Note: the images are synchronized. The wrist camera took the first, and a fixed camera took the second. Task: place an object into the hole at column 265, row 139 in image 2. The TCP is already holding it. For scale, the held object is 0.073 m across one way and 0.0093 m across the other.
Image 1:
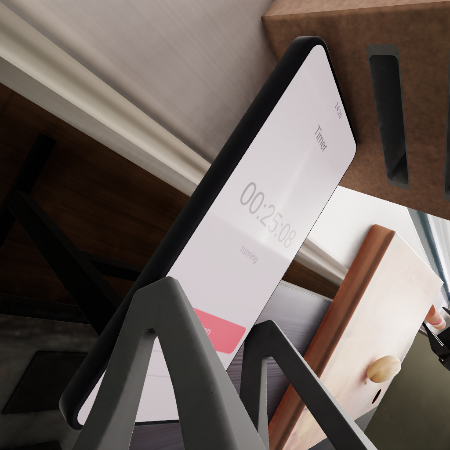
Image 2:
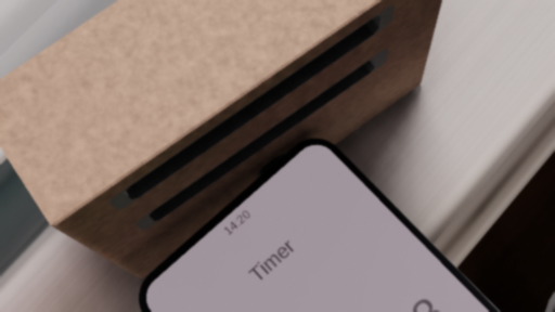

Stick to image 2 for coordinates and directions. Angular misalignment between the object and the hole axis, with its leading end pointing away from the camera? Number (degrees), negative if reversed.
0.9
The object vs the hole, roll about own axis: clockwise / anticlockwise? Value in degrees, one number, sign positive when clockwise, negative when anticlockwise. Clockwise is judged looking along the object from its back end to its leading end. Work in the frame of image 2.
2.0
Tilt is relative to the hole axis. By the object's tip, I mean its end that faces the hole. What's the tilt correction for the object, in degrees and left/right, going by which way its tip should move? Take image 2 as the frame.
7.0° right
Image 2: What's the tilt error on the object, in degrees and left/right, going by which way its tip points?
7.0° left
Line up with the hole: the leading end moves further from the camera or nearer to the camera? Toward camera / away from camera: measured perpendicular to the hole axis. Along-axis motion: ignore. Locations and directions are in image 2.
Nearer
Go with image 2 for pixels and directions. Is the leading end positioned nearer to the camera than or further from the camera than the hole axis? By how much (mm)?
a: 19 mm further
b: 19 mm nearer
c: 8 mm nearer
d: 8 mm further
a
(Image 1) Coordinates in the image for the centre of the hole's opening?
(391, 130)
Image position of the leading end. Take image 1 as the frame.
(335, 97)
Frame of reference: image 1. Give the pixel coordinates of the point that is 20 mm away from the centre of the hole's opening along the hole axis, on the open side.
(367, 164)
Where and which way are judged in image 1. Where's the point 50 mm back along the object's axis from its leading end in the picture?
(276, 193)
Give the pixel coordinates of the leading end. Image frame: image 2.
(224, 210)
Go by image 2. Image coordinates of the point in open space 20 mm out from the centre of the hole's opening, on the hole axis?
(308, 197)
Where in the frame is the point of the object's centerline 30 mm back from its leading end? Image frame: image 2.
(294, 286)
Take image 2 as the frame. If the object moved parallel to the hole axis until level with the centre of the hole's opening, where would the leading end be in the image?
(215, 197)
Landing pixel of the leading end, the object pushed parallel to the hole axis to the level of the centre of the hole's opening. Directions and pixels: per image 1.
(341, 89)
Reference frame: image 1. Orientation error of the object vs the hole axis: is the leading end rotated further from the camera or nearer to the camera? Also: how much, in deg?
Nearer, 5.0°
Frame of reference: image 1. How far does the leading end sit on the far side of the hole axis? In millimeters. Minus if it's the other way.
-5
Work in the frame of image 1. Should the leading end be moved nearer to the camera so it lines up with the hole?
No
